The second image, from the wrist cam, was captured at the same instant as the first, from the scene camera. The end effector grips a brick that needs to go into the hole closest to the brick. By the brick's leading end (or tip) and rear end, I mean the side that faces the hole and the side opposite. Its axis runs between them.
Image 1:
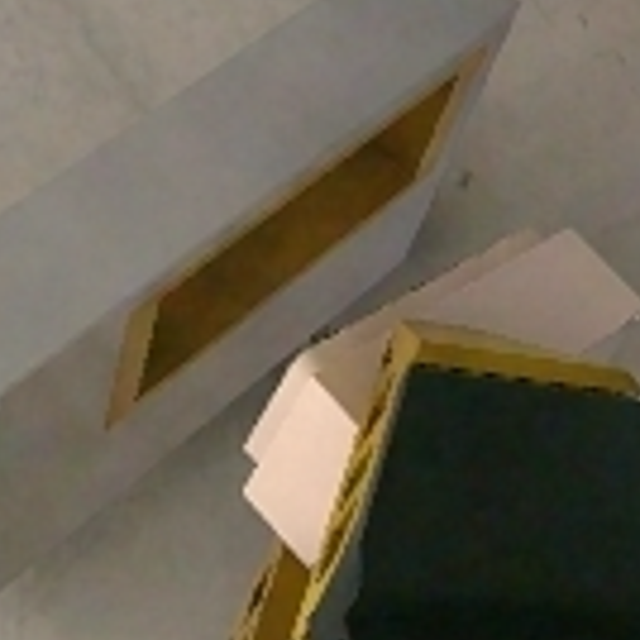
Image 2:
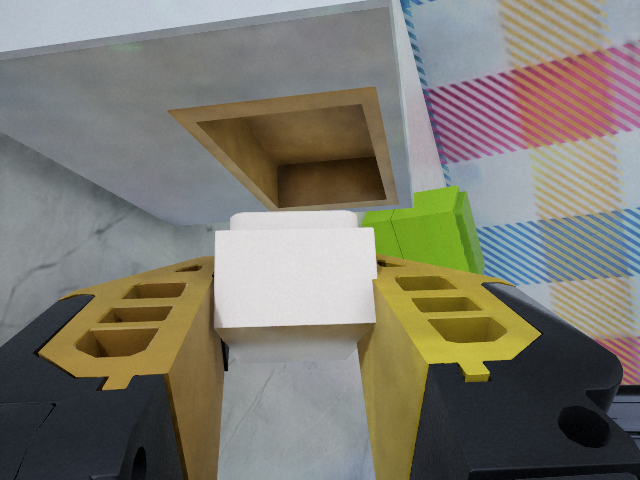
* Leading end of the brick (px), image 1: [393, 332]
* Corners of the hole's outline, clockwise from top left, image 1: [160, 298], [461, 70], [412, 182], [134, 402]
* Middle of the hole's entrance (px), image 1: [300, 233]
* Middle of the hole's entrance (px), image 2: [309, 168]
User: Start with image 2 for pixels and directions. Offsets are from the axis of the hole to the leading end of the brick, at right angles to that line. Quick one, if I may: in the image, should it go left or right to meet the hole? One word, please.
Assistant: right
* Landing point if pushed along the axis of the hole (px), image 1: [301, 244]
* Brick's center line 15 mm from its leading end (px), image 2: [294, 310]
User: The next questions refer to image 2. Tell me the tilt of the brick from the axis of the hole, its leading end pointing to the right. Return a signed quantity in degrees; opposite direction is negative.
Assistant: -0.7
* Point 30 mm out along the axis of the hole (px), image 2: [312, 284]
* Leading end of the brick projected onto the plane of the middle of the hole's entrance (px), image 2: [291, 172]
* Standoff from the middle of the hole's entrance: 21 mm
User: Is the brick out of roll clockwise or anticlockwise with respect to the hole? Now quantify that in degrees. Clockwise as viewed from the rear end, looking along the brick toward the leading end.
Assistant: 14.2 deg clockwise
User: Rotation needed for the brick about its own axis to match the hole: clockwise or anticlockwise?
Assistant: Anticlockwise
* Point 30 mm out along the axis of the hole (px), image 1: [432, 360]
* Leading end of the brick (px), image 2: [292, 252]
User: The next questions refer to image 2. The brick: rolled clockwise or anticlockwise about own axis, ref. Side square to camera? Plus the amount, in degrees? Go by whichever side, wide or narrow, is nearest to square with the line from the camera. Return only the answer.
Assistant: 1.2 deg clockwise
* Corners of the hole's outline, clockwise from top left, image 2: [195, 122], [361, 103], [386, 199], [278, 208]
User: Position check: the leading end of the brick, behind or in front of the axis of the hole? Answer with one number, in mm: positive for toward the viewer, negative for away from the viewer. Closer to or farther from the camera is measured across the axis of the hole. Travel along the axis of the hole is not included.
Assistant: -3
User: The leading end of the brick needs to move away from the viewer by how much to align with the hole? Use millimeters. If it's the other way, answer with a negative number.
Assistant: -3
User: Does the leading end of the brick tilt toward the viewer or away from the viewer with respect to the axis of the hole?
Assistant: Away
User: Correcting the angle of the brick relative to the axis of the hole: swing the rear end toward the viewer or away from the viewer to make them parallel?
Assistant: Away
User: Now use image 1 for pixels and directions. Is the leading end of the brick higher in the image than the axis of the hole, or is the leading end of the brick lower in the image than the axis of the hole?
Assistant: Lower
